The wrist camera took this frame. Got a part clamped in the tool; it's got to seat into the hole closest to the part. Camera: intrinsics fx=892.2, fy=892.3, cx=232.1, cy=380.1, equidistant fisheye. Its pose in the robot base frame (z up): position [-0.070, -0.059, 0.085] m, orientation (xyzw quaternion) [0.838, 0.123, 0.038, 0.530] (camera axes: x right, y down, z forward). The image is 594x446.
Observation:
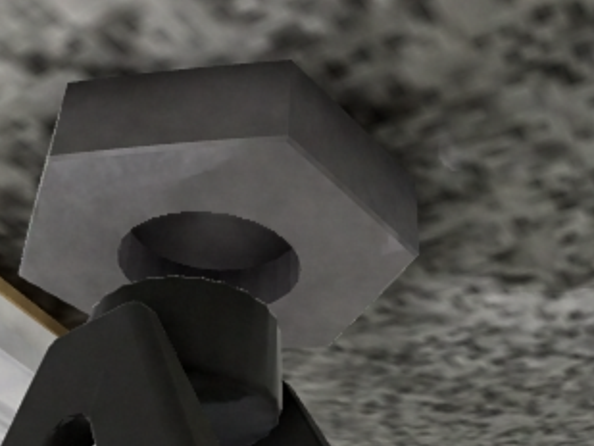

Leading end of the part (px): (183, 327)
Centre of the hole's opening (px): (208, 265)
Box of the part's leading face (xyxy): [87, 271, 281, 374]
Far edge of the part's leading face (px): (180, 375)
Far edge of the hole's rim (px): (203, 312)
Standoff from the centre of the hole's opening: 15.2 mm
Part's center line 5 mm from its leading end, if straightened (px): (180, 362)
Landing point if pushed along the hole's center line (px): (194, 232)
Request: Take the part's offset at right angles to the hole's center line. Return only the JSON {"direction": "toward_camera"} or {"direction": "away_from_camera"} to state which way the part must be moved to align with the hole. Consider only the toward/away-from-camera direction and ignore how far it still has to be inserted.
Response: {"direction": "away_from_camera"}
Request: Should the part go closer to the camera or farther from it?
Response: Farther
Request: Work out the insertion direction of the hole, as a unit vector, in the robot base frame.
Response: [0.00, 0.00, -1.00]
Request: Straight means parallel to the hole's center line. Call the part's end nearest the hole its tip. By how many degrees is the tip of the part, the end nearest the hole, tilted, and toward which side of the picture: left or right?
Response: 2.6° to the left
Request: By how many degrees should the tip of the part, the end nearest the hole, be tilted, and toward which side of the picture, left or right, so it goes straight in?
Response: 2.6° to the right
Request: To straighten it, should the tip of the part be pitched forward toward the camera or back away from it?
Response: The tip should be pitched forward toward the camera.
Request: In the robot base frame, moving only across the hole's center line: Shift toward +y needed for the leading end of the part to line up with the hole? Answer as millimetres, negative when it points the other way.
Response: -7.6
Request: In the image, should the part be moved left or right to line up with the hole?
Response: Right
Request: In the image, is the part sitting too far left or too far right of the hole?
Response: Left
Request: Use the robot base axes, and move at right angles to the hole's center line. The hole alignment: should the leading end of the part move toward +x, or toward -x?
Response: +x
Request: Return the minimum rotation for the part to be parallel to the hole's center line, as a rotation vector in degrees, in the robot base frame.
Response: [4, -2, 0]
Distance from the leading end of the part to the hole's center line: 8.5 mm
